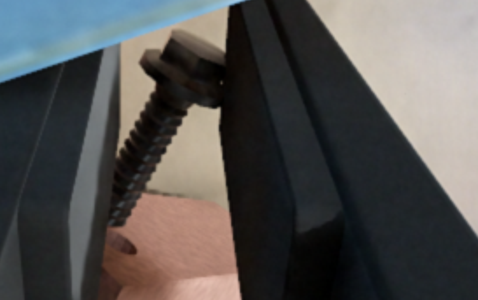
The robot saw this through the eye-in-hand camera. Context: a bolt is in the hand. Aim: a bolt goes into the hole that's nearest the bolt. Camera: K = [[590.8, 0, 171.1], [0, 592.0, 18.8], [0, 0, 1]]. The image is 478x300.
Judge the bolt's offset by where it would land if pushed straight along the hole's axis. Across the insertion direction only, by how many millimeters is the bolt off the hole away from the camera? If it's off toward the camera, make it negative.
-1.9 mm
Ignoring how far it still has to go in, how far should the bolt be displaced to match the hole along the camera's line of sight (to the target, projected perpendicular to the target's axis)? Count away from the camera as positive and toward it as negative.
+1.9 mm
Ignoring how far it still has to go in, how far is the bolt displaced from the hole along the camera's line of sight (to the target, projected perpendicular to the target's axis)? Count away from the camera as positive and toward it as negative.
-1.9 mm
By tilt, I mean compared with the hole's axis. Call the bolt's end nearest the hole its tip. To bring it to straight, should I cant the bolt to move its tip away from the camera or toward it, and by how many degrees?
Tip toward the camera, 13°
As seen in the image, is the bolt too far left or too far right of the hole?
Too far left
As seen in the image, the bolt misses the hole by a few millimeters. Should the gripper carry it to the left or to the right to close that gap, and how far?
To the right, 3.0 mm
